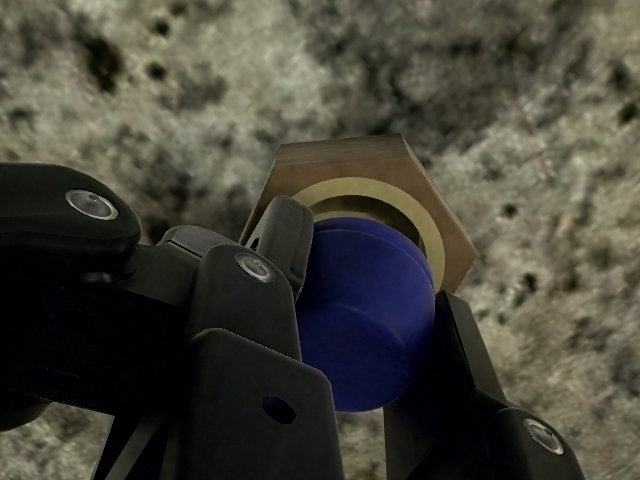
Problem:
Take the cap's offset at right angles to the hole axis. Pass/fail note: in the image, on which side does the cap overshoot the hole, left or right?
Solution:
Right

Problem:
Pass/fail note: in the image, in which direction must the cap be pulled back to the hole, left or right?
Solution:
Left

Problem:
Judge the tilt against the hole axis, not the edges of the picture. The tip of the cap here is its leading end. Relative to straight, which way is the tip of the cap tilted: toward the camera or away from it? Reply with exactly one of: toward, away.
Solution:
toward

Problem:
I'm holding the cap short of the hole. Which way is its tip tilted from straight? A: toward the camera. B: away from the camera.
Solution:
A

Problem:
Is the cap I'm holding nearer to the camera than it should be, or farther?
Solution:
It's nearer than it should be.

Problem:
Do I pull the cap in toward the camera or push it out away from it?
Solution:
Push it out away from the camera, 3.9 mm.

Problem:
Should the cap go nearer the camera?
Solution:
No

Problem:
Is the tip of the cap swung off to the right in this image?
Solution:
Yes.

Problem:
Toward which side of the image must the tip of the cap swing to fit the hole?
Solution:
Left
